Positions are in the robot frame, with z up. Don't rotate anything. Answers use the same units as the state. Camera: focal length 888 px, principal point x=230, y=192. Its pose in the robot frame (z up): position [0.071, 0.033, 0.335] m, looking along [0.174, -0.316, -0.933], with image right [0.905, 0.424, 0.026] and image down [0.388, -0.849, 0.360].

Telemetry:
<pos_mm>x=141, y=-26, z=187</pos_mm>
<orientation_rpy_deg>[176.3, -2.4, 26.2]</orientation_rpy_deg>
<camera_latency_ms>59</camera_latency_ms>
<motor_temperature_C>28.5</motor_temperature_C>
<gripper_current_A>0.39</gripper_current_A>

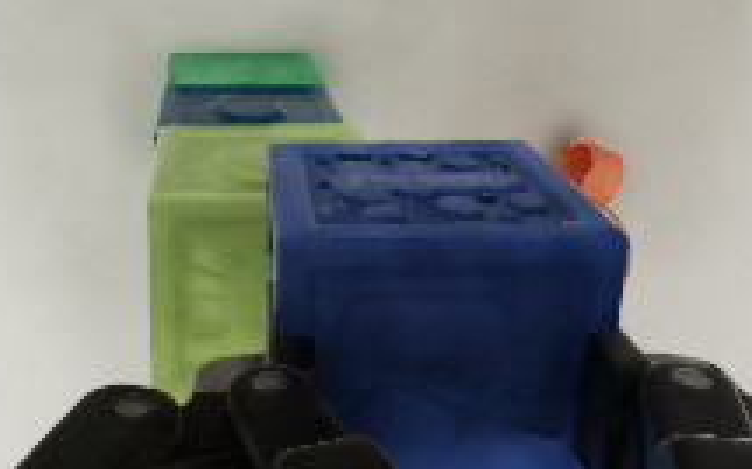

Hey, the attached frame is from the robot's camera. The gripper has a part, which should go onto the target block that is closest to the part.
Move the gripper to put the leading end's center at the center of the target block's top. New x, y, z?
x=123, y=-49, z=184
